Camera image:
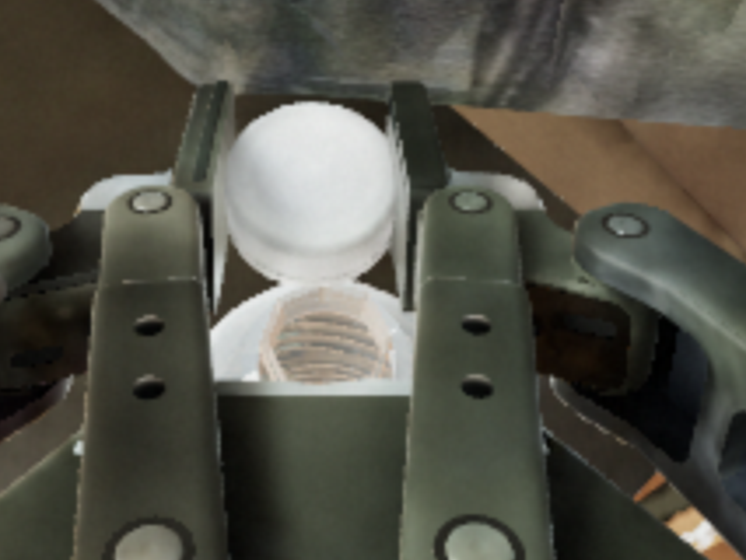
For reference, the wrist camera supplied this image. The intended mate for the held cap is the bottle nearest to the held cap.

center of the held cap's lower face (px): [311, 210]
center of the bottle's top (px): [325, 338]
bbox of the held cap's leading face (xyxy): [226, 138, 396, 288]
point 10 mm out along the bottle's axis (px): [326, 317]
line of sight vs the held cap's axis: 29°
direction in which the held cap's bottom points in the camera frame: [-0.01, 0.53, 0.85]
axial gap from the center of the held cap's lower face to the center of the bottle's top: 18.9 mm
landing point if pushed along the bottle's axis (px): [312, 258]
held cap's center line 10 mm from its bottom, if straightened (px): [311, 180]
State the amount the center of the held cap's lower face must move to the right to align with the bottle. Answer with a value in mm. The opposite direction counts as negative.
2.5
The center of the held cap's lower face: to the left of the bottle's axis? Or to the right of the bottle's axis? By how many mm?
left, 2.5 mm
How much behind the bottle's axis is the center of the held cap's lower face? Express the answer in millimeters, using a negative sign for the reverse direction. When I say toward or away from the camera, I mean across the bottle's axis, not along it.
15.5
